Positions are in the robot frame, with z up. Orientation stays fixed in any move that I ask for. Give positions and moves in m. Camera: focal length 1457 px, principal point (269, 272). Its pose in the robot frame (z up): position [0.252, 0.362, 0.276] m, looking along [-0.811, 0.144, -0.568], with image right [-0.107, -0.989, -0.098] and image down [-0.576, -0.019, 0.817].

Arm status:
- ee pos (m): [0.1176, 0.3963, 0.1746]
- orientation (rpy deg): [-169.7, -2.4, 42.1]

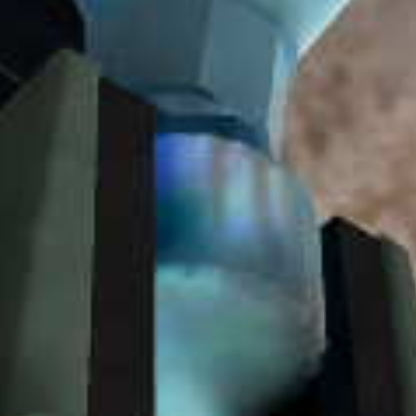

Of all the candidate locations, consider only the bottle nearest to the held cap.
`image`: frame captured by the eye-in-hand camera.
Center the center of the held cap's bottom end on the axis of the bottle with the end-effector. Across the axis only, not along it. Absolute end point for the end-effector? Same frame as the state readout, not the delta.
[0.1157, 0.3996, 0.1746]

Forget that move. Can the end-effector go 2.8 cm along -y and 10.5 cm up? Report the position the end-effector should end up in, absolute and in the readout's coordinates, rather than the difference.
[0.1176, 0.3683, 0.2796]

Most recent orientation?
[-169.7, -2.4, 42.1]
